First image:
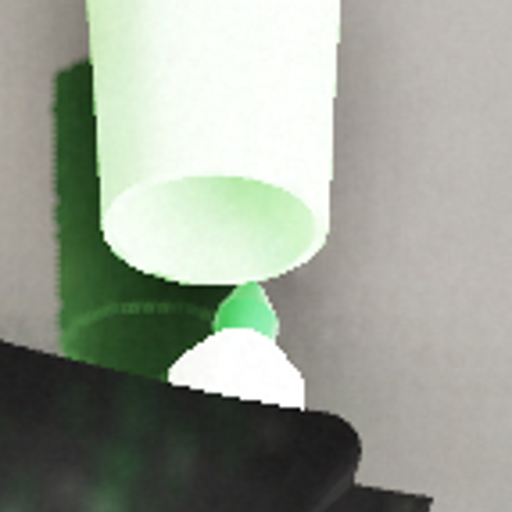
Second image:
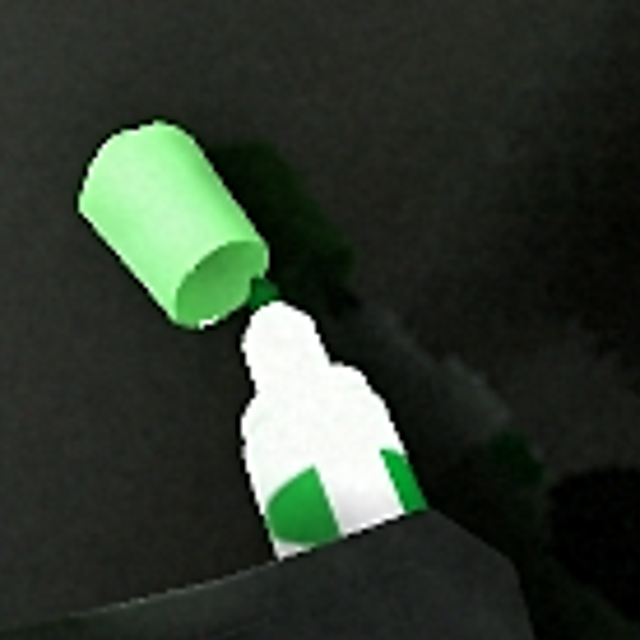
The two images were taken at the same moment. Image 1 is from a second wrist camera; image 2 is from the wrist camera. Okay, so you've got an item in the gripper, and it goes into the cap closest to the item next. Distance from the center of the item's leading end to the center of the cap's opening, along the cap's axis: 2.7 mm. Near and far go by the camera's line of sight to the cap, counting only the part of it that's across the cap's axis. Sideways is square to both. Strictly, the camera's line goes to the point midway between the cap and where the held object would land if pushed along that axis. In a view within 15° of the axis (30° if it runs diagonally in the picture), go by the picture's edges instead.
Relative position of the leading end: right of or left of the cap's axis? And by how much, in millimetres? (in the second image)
4.0 mm right
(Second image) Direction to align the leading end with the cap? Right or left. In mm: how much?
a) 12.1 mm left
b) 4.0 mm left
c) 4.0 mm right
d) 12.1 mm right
b
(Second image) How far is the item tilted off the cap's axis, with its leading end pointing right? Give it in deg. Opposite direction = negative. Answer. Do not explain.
+15.0
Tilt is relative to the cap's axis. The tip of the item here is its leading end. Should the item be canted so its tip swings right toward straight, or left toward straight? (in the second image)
Left
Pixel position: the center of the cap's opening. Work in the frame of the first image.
[215, 231]
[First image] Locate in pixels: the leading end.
[250, 288]
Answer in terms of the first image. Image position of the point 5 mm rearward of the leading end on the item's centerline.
[243, 342]
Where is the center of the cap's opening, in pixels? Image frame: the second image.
[220, 282]
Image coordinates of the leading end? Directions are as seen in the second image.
[256, 278]
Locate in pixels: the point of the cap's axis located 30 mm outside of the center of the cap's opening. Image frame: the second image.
[356, 460]
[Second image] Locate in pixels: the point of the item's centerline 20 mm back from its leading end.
[306, 411]
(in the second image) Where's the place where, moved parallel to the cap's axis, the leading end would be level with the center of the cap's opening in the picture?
[245, 264]
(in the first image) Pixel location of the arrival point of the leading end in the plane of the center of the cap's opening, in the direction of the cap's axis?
[250, 254]
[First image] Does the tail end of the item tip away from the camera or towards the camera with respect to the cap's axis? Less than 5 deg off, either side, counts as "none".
towards
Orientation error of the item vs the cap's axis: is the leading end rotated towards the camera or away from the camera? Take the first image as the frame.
away
